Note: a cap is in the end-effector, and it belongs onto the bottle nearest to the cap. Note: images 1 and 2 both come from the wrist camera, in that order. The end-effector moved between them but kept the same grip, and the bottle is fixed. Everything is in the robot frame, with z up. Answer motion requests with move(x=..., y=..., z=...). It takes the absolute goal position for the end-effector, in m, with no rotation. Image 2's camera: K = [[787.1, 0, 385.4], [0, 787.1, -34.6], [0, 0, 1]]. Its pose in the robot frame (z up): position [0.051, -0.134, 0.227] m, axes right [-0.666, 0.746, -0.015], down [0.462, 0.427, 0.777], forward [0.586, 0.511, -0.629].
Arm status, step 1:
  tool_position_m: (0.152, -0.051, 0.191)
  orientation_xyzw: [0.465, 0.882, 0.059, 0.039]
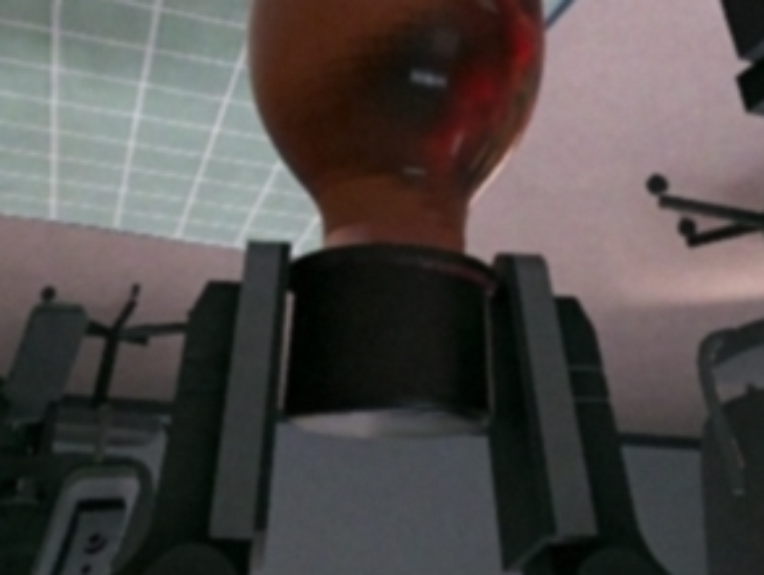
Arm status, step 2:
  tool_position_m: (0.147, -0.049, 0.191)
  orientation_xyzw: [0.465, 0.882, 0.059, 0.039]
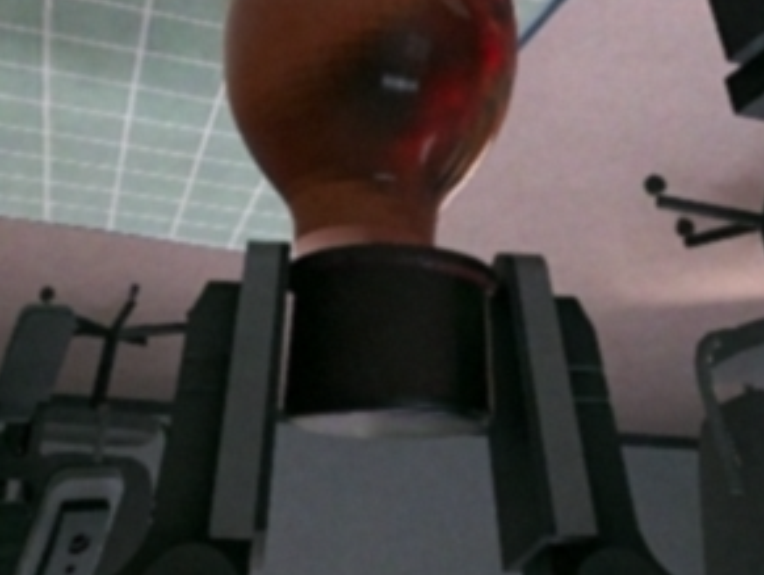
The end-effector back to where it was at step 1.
move(x=0.152, y=-0.051, z=0.191)
